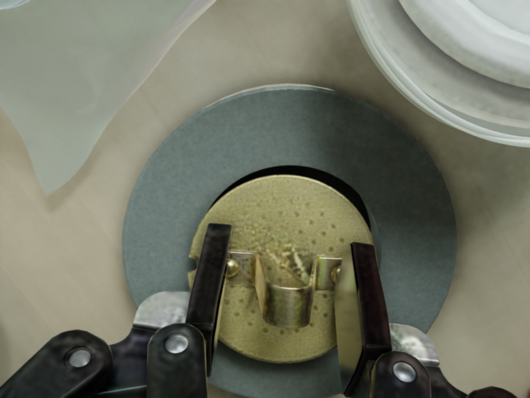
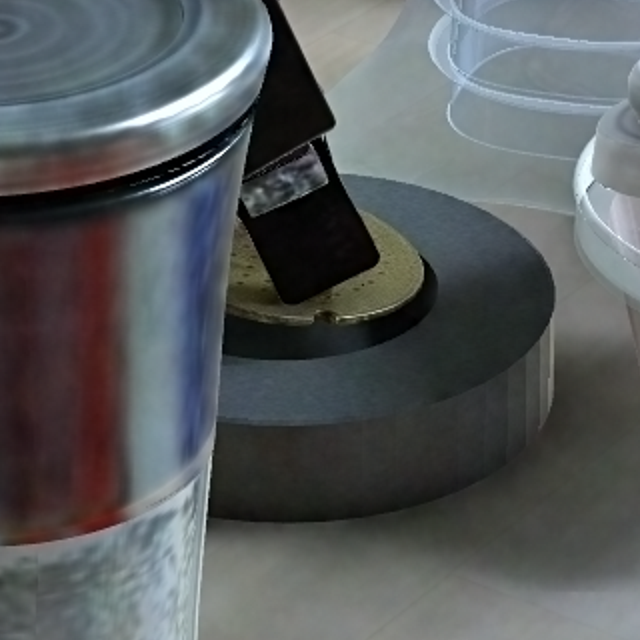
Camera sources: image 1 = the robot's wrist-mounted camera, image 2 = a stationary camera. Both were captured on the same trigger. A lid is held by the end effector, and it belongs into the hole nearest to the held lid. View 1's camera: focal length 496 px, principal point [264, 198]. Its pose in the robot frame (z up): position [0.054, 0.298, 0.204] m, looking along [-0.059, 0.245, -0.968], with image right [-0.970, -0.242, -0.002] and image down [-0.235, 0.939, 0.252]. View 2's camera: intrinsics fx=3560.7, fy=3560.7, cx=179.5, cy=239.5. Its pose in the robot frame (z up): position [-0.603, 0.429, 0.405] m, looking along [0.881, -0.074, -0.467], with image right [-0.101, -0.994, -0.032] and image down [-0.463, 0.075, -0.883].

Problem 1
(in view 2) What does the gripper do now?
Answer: Tilt the lid's back end 10° left, pivoting on its leading end. Move the lid 0.0022 m right and 0.0014 m toward the camera. Then slide it straight in.
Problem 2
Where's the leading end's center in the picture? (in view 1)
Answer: [283, 269]
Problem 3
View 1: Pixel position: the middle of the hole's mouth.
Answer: [289, 257]
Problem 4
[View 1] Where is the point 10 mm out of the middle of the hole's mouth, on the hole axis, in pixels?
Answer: [290, 269]
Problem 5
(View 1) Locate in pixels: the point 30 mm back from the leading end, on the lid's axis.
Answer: [292, 296]
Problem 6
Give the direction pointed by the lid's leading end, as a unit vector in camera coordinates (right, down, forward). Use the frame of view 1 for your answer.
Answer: [-0.03, -0.09, 1.00]
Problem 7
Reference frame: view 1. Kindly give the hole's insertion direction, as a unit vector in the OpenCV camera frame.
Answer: [0.00, -0.25, 0.97]
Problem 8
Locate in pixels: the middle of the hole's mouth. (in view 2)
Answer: [291, 288]
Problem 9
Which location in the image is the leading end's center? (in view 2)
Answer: [280, 261]
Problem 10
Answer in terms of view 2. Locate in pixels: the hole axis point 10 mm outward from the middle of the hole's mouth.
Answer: [290, 245]
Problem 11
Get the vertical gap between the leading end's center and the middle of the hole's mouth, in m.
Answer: 0.0056 m
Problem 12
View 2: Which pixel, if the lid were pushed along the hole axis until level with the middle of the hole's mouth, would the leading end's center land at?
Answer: [280, 285]
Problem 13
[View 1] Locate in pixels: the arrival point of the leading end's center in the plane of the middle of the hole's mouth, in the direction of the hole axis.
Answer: [282, 262]
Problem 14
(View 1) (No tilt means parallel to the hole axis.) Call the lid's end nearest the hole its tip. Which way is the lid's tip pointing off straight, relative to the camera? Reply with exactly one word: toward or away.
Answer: away
